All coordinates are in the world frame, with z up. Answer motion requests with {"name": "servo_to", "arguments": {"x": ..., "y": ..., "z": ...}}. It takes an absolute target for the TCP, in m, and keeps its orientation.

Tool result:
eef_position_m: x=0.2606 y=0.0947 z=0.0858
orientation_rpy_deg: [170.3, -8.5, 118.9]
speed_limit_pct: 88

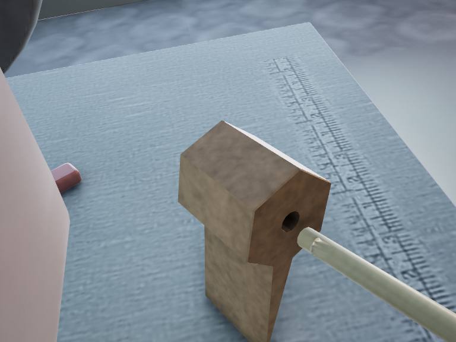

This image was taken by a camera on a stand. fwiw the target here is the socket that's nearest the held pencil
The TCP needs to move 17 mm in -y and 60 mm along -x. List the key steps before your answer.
Now at x=0.2606 y=0.0947 z=0.0858
Move by x=-0.0600 y=-0.0170 z=0.0000
x: 0.2606 - 0.0600 = 0.2006
y: 0.0947 - 0.0170 = 0.0777
z: 0.0858 + 0.0000 = 0.0858
Answer: {"name": "servo_to", "arguments": {"x": 0.2006, "y": 0.0777, "z": 0.0858}}
